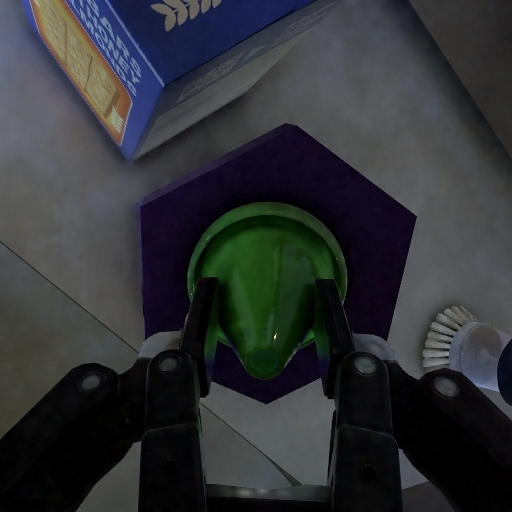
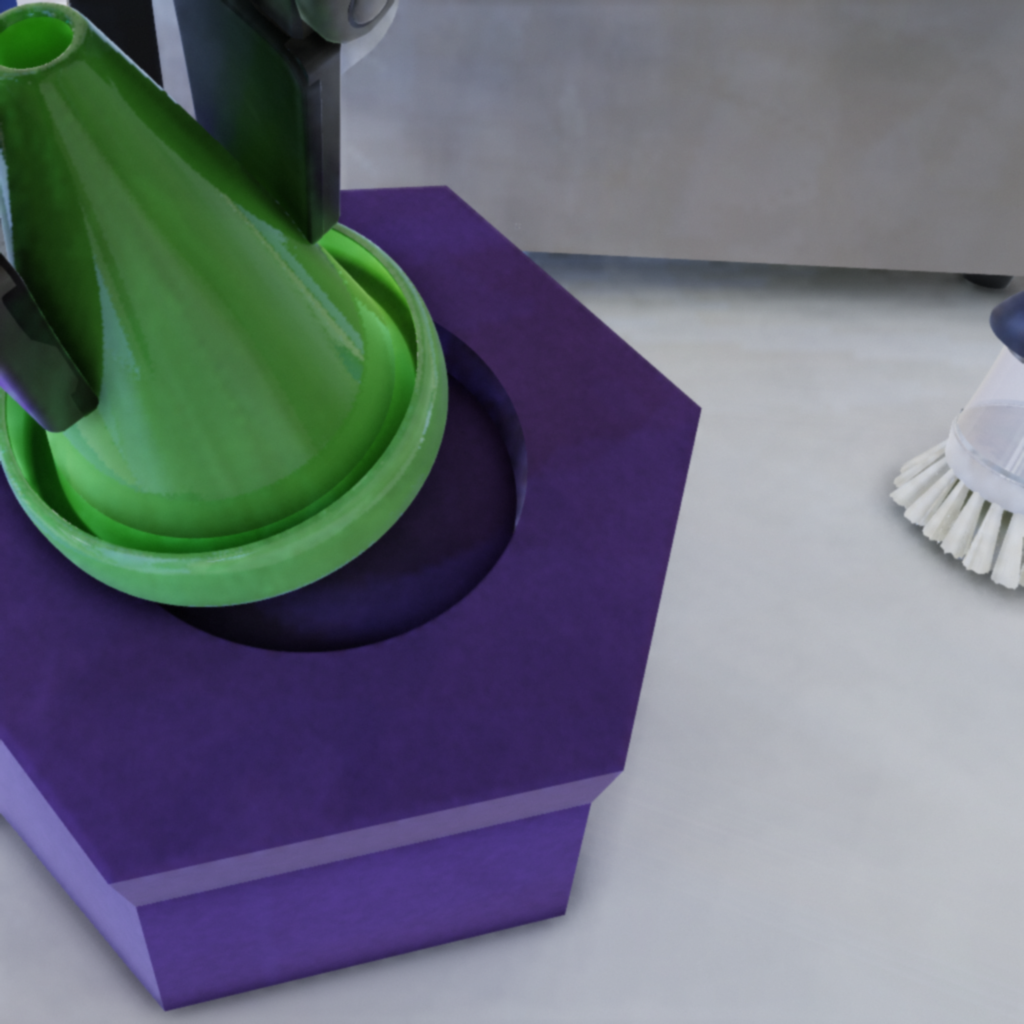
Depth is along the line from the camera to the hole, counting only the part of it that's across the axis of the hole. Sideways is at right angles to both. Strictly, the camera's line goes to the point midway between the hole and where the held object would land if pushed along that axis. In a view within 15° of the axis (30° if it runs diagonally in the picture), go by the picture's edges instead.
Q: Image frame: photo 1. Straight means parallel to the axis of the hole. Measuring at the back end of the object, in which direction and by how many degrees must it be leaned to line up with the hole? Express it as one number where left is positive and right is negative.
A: -8°
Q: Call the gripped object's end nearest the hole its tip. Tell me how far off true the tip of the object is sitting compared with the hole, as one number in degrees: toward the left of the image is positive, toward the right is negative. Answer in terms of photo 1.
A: -8°
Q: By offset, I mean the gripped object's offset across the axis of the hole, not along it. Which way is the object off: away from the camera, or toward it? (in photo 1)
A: toward
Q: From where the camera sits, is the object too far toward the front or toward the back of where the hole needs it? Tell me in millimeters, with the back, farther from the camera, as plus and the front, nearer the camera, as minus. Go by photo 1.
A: -12.1 mm
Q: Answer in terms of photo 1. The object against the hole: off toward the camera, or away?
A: toward the camera
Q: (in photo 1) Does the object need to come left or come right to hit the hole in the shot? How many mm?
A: Right, 3.7 mm
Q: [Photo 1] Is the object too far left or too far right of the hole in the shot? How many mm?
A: Left, 3.7 mm
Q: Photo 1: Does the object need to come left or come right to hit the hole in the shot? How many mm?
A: Right, 3.7 mm
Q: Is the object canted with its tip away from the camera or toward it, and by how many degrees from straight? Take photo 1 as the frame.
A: Tip away from the camera, 9°
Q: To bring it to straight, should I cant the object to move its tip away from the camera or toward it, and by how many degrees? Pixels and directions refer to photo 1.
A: Tip toward the camera, 9°
